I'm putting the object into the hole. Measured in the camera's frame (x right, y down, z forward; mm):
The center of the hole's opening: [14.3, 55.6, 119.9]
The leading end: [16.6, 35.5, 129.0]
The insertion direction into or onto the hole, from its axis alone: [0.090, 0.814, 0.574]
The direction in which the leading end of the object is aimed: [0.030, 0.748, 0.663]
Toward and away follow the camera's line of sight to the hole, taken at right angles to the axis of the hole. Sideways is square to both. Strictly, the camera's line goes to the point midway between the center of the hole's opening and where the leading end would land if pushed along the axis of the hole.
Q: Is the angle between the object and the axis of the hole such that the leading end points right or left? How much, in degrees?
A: left, 4°
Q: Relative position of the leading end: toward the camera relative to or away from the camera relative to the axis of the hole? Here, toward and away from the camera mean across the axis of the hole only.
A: away
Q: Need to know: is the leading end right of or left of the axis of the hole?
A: right
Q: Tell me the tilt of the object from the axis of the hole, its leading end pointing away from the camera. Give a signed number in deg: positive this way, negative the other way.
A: 6
